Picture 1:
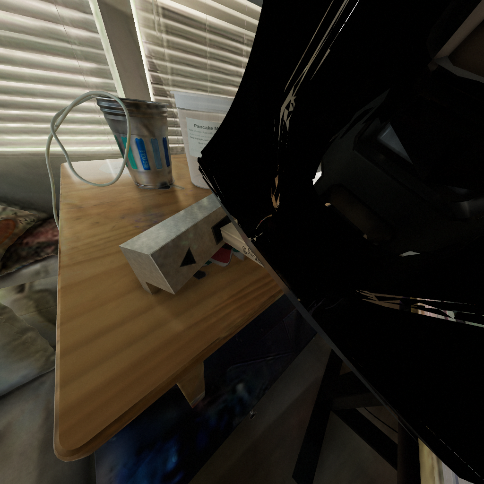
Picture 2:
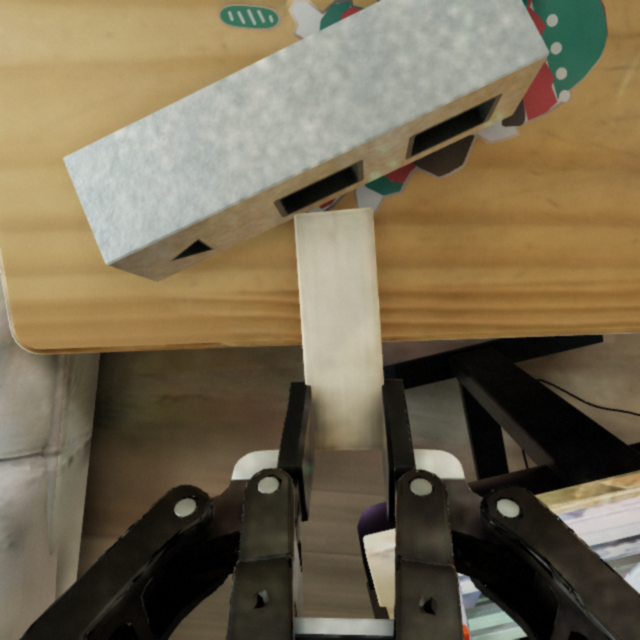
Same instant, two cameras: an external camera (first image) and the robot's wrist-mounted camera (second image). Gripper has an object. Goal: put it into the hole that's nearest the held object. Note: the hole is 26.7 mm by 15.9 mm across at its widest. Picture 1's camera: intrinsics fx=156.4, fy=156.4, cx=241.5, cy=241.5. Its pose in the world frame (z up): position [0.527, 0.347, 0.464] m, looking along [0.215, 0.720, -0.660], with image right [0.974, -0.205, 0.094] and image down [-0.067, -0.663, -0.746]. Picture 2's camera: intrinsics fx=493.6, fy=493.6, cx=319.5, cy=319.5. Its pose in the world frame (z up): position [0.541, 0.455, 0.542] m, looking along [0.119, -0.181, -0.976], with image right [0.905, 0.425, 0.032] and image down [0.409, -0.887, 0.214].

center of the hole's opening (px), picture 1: [223, 228]
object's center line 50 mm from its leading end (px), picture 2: [344, 368]
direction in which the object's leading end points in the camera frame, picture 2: [-0.07, -1.00, -0.01]
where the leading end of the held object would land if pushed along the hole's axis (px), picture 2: [322, 189]

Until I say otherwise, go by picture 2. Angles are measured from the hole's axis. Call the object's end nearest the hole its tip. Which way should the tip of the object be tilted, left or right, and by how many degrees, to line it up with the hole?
Left, 21 degrees

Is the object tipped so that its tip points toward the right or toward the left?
Its tip points toward the right.
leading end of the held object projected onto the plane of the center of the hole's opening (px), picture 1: [224, 227]
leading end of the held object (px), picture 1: [232, 228]
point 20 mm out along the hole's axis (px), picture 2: [345, 245]
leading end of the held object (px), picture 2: [334, 214]
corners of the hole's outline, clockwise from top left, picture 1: [212, 227], [229, 214], [232, 228], [217, 243]
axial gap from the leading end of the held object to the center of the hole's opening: 9.3 mm
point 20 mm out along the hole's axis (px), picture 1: [242, 230]
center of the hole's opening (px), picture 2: [320, 190]

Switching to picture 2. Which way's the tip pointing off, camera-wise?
Toward the camera.

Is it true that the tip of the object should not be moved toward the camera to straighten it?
Yes
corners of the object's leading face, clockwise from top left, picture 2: [293, 213], [372, 206], [372, 215], [300, 221]
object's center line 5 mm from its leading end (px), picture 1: [236, 230]

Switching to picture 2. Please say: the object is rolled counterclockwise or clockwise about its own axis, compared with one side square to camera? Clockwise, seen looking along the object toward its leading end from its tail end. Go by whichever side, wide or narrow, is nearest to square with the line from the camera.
counterclockwise

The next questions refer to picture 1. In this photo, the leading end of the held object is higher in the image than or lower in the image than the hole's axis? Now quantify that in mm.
higher, 0.6 mm

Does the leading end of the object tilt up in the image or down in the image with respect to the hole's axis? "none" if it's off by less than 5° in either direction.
up
